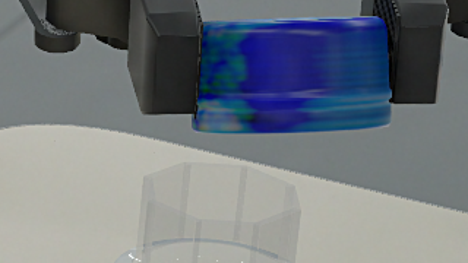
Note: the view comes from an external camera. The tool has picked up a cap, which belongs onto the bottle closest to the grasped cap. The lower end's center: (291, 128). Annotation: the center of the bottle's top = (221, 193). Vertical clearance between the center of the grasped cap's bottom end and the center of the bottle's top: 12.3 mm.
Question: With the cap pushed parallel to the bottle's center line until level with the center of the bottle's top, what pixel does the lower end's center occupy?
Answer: (283, 200)

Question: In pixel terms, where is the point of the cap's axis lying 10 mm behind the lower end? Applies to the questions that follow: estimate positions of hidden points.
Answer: (289, 64)

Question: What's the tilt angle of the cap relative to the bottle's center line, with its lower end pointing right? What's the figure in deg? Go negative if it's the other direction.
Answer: 8

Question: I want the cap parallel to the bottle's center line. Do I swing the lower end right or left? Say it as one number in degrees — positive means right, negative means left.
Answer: -8

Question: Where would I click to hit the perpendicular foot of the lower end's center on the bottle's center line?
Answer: (229, 121)

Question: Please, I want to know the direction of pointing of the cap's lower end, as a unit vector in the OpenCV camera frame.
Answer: [0.03, 1.00, 0.07]

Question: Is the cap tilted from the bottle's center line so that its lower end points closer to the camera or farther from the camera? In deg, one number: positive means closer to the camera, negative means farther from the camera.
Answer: 19

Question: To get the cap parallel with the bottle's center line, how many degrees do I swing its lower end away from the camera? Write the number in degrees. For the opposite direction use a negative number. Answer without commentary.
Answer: 19

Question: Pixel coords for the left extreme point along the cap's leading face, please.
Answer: (191, 131)

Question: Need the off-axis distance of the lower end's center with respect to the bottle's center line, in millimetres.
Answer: 10
